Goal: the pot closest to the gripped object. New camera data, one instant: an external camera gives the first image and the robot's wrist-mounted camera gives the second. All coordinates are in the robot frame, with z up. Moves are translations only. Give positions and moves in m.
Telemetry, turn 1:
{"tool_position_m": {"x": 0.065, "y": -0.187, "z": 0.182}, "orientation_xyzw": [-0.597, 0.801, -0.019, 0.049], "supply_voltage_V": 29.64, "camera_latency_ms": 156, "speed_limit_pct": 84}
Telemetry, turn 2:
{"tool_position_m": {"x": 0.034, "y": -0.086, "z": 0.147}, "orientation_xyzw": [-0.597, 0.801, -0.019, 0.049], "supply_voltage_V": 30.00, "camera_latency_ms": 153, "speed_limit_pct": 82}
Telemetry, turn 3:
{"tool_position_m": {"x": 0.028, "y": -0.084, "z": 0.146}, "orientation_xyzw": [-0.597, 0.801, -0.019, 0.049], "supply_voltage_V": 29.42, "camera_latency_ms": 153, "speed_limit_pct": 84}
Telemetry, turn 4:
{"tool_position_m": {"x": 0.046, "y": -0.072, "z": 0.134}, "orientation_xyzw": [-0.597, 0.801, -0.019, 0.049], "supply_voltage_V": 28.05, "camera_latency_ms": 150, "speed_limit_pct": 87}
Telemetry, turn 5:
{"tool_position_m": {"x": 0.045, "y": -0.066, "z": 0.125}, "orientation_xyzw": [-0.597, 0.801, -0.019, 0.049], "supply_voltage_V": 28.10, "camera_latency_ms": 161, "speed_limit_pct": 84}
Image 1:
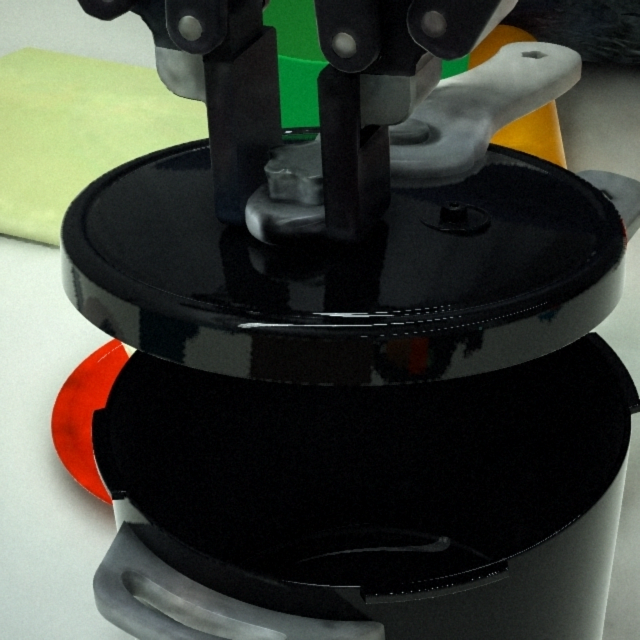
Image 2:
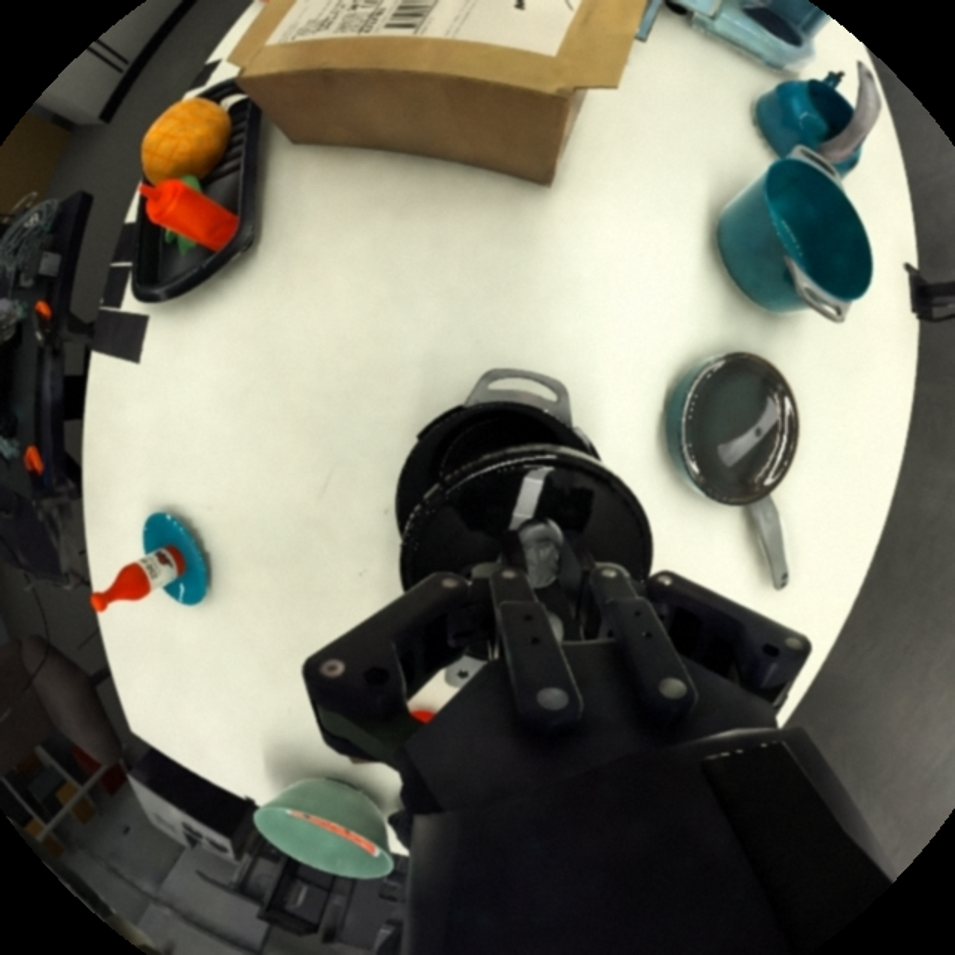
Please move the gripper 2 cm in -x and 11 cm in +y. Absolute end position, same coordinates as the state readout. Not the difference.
{"x": 0.025, "y": 0.044, "z": 0.125}
